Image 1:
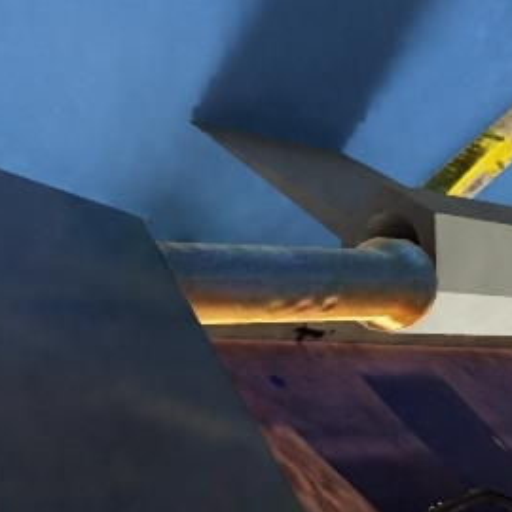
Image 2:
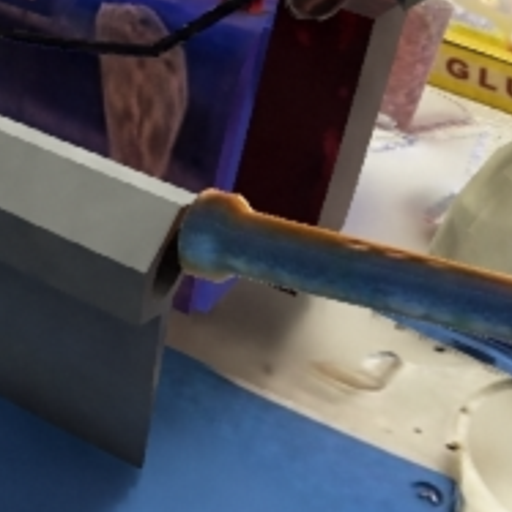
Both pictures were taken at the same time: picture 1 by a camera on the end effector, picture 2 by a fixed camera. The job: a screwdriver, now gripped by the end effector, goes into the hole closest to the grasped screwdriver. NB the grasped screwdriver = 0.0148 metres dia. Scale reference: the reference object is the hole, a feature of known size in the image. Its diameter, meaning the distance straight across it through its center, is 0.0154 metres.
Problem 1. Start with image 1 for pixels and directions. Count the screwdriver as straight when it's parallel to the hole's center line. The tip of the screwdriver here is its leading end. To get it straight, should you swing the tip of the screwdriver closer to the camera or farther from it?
closer
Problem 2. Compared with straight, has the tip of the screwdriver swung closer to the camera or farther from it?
farther
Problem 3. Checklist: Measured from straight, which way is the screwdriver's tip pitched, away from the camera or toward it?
The tip is pitched 13.6° away from the camera.
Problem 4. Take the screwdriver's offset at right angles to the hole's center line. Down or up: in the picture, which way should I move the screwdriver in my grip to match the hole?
up
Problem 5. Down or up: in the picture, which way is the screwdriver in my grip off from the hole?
down
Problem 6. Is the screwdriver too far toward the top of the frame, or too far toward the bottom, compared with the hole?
Too far toward the bottom
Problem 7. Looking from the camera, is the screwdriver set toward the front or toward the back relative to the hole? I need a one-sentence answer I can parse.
It is set toward the front.
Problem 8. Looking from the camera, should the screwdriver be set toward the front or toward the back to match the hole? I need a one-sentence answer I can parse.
It should be set toward the back.
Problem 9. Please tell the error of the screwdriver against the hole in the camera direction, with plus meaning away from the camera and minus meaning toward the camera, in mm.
-6 mm
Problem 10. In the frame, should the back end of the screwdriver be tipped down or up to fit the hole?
up
